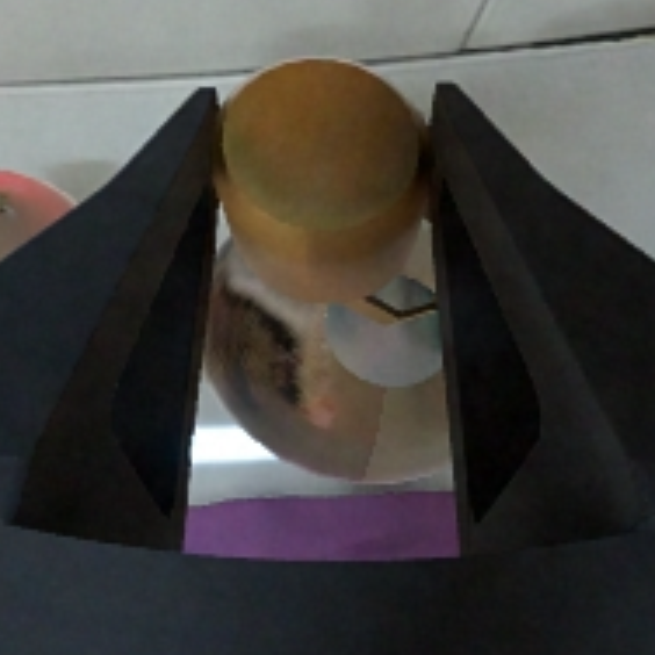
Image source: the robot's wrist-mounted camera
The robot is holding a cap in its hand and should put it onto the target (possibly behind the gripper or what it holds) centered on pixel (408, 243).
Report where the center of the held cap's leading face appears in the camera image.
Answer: [324, 215]

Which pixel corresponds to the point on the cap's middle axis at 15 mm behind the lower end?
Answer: [328, 179]

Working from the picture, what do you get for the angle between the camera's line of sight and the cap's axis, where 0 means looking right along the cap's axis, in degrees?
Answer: 23

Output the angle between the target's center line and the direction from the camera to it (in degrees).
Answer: 12

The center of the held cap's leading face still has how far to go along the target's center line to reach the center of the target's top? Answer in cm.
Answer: Unclear from nearly end-on: probably 0 to 1.1 cm. A side view would help.

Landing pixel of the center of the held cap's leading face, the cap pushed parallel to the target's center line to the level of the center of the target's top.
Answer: [323, 219]

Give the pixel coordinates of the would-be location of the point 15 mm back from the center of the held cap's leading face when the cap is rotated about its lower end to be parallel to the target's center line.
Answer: [328, 197]

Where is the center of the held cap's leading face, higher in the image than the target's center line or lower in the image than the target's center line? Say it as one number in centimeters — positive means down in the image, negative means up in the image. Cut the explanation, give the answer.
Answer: -0.4

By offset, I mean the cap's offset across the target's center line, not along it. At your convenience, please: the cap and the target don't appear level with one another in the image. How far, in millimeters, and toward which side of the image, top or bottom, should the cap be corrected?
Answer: Toward the bottom, 4 mm

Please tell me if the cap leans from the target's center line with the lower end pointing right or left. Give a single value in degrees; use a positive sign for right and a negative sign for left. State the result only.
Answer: 0

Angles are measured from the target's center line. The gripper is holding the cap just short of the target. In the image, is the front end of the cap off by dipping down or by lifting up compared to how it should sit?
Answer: down

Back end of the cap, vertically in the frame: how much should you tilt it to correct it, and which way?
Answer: 11°, down
